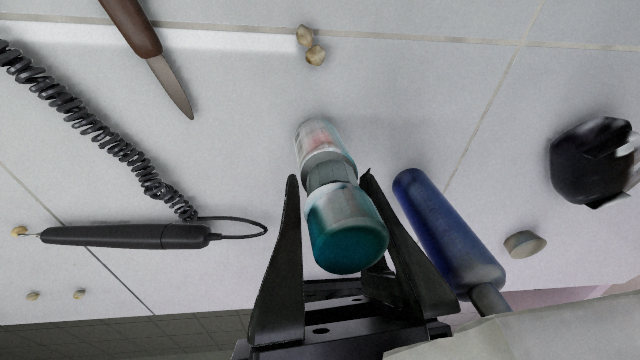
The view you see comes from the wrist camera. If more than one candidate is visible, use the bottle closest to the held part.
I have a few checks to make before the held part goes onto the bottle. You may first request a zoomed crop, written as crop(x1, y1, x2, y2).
crop(260, 170, 390, 300)
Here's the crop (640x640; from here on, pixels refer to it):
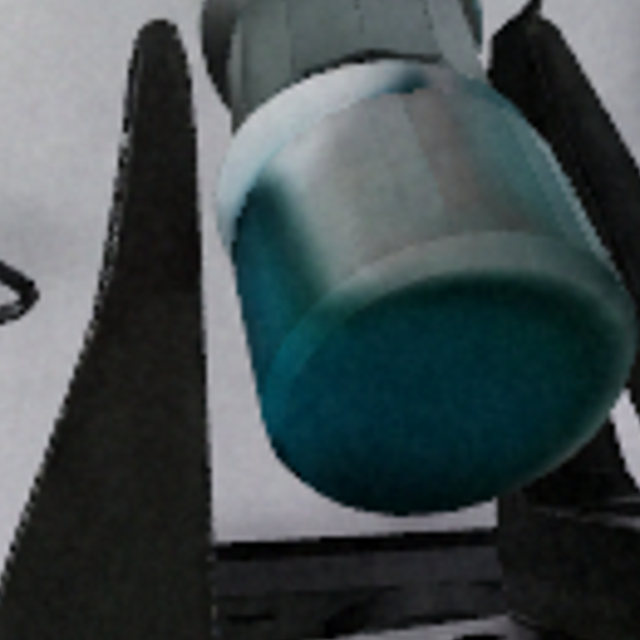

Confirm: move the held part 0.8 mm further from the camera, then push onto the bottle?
Not yet. That move goes the wrong way. Tilt the held part's back end 3° to the left and 3° nearer to the camera, pivoting on its leading end. Move the held part 0.8 mm nearer to the camera. Then slide it straight on.
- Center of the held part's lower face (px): [380, 213]
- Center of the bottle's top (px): [371, 157]
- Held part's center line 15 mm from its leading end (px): [411, 330]
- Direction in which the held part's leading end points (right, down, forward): [-0.14, -0.63, 0.77]
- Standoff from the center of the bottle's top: 7.9 mm
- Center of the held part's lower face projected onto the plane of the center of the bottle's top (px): [370, 163]
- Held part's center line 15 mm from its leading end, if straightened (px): [403, 327]
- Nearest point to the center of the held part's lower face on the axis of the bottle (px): [382, 208]
